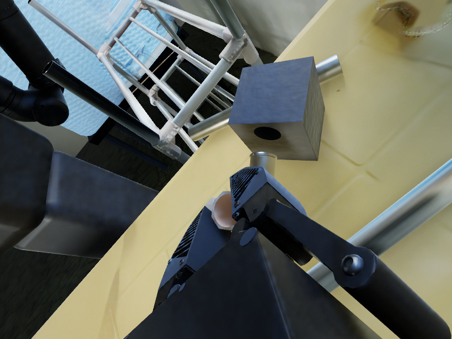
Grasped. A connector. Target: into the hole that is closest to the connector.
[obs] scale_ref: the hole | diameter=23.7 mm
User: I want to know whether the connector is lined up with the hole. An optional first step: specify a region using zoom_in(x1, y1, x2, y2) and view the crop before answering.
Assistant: zoom_in(220, 90, 320, 190)
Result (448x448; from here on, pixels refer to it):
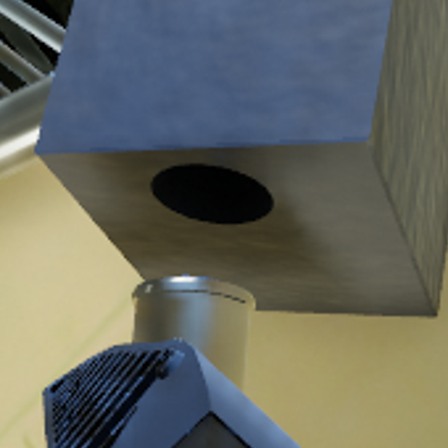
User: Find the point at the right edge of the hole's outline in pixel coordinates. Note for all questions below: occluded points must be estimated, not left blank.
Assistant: [273, 207]
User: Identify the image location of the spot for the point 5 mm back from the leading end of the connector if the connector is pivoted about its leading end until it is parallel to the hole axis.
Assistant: [189, 306]
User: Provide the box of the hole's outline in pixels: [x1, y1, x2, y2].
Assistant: [151, 164, 273, 224]
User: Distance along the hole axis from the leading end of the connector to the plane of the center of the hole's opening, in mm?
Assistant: 18.6 mm
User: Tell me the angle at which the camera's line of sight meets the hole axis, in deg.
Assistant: 63°
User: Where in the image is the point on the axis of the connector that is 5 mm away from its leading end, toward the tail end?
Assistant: [192, 307]
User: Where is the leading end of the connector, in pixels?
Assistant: [194, 281]
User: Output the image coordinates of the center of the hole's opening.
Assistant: [211, 195]
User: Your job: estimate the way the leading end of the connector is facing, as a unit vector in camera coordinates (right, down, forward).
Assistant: [0.11, -0.97, 0.21]
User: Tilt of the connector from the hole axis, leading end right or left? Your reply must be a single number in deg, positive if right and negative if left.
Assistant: -7
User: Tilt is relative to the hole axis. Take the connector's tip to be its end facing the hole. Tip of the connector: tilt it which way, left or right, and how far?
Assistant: 7° to the right
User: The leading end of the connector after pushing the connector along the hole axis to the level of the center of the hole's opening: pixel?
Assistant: [213, 194]
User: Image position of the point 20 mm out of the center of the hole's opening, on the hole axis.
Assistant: [191, 289]
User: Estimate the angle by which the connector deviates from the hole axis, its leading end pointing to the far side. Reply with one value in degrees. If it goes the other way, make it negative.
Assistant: -6
